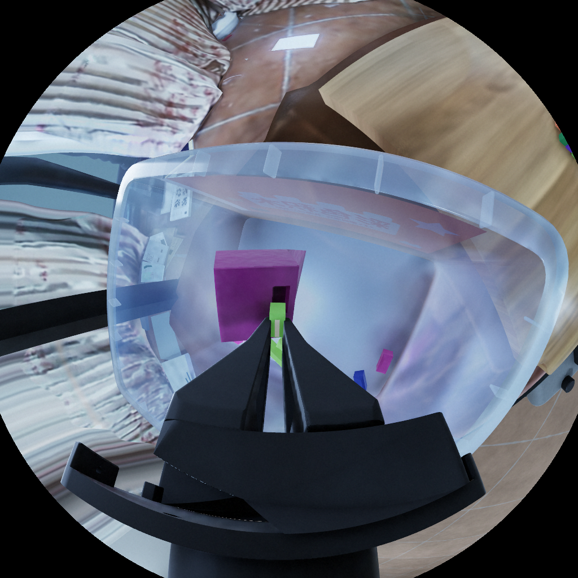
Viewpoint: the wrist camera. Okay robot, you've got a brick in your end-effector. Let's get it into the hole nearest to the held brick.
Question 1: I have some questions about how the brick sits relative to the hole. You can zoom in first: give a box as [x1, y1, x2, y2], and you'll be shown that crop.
[230, 260, 330, 360]
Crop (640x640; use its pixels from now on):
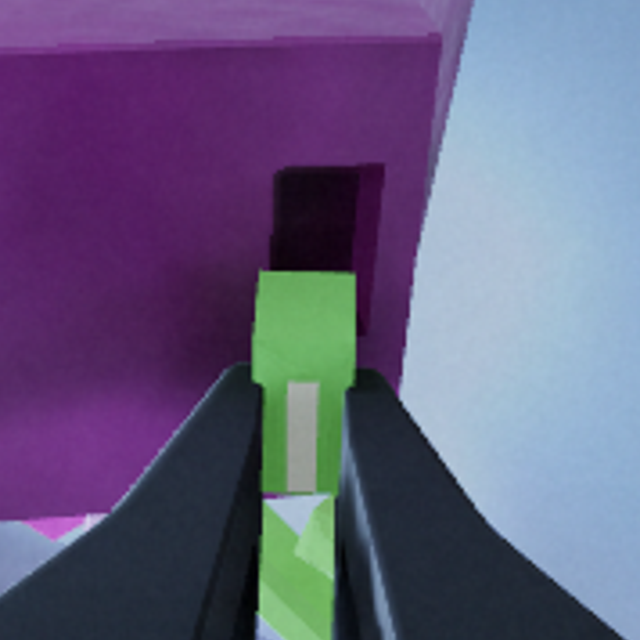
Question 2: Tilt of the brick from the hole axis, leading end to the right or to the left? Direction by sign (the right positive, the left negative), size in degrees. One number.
13
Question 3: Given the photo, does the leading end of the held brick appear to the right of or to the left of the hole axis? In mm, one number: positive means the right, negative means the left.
-4.5
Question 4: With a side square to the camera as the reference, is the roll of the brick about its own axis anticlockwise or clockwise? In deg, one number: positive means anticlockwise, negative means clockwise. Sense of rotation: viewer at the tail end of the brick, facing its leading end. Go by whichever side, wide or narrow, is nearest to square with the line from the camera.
1
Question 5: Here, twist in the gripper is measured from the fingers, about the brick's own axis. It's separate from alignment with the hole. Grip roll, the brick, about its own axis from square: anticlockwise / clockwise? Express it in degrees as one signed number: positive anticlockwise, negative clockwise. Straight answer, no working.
1
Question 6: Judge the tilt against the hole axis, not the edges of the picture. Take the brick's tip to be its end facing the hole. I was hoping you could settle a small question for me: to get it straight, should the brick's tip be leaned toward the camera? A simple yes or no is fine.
Yes
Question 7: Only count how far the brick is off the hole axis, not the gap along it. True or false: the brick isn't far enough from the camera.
False
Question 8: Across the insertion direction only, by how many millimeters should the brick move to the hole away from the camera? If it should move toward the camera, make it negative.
-5.7 mm
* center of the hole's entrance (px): [323, 255]
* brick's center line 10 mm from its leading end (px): [302, 423]
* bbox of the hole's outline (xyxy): [265, 163, 385, 343]
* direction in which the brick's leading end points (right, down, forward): [-0.02, -0.50, 0.87]
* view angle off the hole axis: 35 degrees
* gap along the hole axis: 4.0 mm
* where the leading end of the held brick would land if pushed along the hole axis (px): [295, 323]
